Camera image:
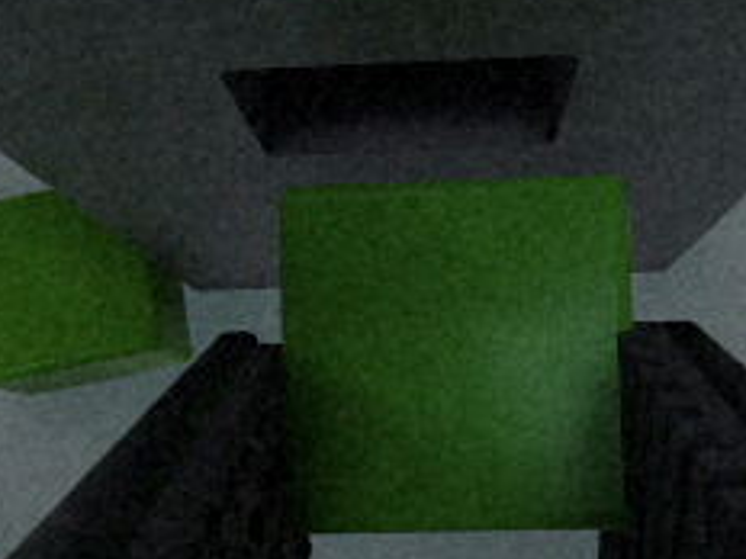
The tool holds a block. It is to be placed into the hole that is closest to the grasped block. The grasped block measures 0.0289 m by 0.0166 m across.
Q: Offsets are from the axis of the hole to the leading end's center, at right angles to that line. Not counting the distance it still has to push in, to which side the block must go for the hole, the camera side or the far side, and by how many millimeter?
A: To the camera side, 1.5 mm.
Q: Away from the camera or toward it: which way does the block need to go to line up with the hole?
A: toward
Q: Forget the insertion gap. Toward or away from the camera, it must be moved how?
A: Toward the camera
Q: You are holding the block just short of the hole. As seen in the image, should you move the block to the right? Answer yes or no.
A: No
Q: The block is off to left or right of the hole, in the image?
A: Right
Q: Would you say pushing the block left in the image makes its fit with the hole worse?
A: No
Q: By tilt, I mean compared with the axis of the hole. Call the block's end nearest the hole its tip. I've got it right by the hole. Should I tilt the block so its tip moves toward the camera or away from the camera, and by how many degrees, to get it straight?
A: Tip away from the camera, 6.3°
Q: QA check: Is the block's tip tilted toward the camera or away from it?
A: The tip is tilted 6.3° toward the camera.
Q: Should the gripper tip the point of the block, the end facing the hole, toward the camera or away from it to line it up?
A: Away from it
